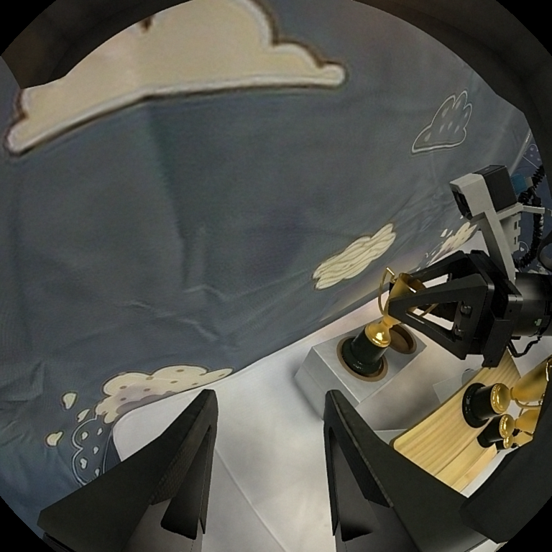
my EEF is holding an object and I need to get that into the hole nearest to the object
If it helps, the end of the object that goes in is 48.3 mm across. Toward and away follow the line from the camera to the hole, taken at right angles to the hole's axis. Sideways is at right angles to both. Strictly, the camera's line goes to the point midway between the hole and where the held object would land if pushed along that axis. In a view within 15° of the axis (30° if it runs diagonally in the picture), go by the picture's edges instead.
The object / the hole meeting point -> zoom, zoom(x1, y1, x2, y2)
zoom(240, 240, 420, 420)
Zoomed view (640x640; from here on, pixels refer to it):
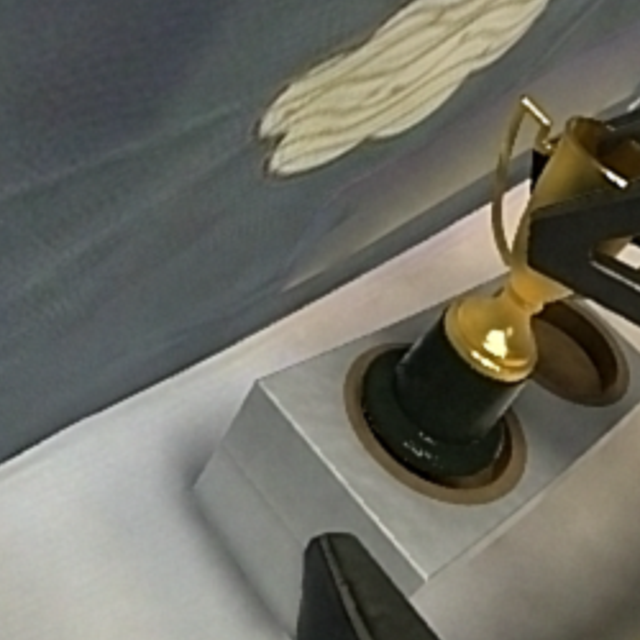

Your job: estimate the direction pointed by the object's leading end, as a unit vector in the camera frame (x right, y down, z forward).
[-0.29, 0.80, 0.53]

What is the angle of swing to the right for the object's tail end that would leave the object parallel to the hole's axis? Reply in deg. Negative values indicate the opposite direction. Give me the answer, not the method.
-2

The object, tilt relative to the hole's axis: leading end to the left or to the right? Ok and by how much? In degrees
Left, 2°

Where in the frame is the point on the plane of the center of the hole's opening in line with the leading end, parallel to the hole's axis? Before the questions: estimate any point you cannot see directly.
[427, 418]

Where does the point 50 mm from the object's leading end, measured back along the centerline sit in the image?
[525, 292]

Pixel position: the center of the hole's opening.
[438, 418]

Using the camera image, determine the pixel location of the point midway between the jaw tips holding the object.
[530, 201]

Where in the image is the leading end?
[432, 411]

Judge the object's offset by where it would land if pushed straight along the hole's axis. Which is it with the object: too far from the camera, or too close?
Too close to the camera, 3.0 mm.

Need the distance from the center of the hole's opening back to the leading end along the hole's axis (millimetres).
3.4 mm

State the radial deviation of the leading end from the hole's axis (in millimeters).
4.2 mm
